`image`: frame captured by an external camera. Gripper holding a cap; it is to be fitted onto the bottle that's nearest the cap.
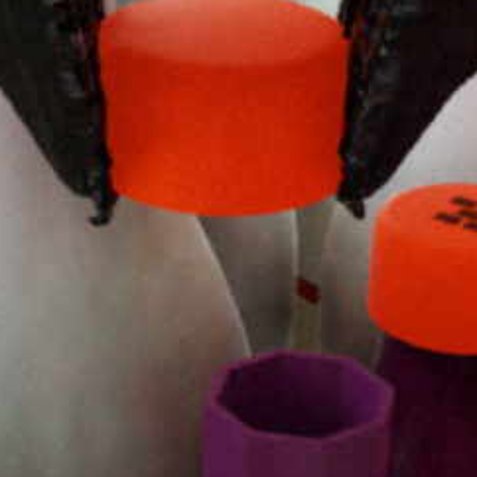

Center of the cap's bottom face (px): (224,163)
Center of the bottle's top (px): (300,394)
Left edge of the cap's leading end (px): (94,159)
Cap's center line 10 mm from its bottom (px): (223,78)
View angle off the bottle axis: 61°
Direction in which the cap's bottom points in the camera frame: [-0.05, 0.79, 0.61]
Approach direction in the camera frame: [-0.06, 0.79, 0.61]
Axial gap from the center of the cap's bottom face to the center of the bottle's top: 29.8 mm
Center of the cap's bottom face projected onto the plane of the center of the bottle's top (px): (222,386)
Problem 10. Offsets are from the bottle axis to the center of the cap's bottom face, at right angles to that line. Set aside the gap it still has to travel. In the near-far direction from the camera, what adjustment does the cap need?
Move it nearer the camera.
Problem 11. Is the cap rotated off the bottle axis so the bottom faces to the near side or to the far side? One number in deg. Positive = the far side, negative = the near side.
0
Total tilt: 1°
